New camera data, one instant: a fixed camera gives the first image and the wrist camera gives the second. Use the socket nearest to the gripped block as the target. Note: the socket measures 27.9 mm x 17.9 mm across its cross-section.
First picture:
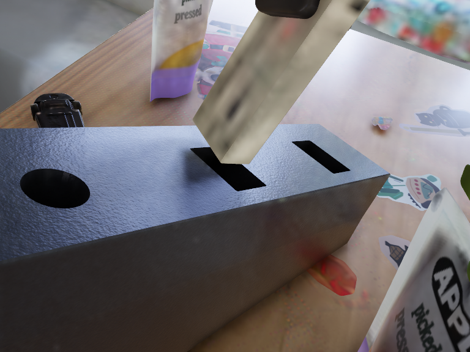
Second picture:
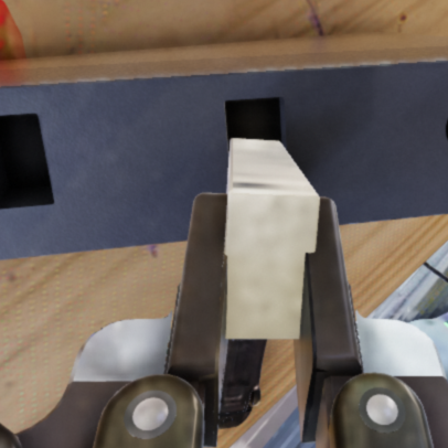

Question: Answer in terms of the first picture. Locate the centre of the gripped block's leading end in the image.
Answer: (220, 142)

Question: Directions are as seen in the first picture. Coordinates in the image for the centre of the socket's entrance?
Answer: (228, 167)

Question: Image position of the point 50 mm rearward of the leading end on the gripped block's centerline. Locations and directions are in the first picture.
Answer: (291, 32)

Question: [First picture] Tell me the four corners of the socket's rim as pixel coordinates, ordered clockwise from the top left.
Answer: (189, 148), (220, 146), (267, 185), (236, 191)

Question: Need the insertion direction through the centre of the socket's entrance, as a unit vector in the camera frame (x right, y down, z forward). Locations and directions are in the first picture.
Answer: [-0.39, 0.81, 0.44]

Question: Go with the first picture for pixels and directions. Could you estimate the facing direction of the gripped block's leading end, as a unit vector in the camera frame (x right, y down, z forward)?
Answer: [-0.50, 0.70, 0.51]

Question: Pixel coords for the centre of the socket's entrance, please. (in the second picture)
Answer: (257, 143)

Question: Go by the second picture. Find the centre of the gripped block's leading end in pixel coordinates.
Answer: (252, 180)

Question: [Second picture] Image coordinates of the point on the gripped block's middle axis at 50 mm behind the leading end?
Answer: (262, 228)

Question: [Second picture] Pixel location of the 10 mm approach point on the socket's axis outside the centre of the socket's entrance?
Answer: (259, 153)

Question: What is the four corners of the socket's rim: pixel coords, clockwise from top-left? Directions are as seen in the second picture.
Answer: (223, 100), (284, 96), (288, 183), (231, 188)

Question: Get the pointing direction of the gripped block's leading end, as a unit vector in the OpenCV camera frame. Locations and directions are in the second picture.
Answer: [-0.16, -0.12, 0.98]

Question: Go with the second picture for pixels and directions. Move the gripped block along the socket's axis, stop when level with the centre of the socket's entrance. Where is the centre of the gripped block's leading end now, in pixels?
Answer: (251, 174)

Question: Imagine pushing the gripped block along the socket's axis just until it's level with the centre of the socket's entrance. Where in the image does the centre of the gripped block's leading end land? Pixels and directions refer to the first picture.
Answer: (215, 152)

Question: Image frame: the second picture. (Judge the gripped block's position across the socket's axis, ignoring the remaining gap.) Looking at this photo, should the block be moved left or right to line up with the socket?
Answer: It should be moved right.

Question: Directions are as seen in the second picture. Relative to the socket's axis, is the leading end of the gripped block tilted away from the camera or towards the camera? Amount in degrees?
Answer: away, 10°

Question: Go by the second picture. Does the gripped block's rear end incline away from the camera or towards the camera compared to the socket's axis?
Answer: towards

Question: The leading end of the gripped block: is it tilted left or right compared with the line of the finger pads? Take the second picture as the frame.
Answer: left

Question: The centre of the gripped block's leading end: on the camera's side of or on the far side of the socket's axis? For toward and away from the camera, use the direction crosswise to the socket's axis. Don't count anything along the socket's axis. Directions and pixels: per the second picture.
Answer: far side

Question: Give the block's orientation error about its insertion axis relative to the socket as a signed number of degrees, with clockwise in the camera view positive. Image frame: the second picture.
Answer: 8°

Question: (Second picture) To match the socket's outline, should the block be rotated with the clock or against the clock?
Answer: against
